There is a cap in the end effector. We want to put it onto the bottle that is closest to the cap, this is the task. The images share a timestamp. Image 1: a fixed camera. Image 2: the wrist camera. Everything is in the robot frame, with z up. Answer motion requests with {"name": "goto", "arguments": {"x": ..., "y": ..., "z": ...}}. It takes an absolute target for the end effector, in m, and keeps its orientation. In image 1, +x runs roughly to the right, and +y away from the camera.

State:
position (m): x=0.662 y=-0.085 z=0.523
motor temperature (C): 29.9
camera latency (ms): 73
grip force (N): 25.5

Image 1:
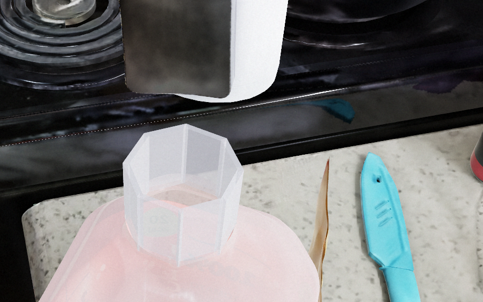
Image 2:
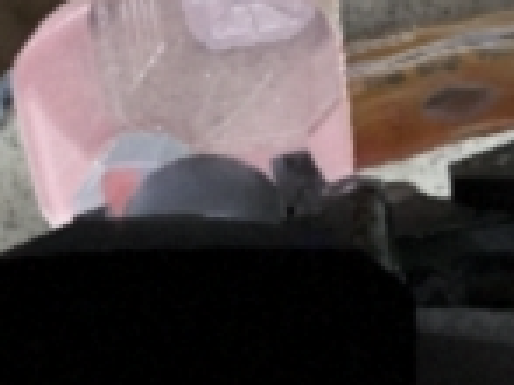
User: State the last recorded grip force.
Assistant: 25.5 N
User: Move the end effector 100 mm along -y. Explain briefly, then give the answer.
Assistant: Now at x=0.662 y=-0.085 z=0.523
Move by x=0.000 y=-0.100 z=0.000
x: 0.662 + 0.000 = 0.662
y: -0.085 - 0.100 = -0.185
z: 0.523 + 0.000 = 0.523
=> {"name": "goto", "arguments": {"x": 0.662, "y": -0.185, "z": 0.523}}
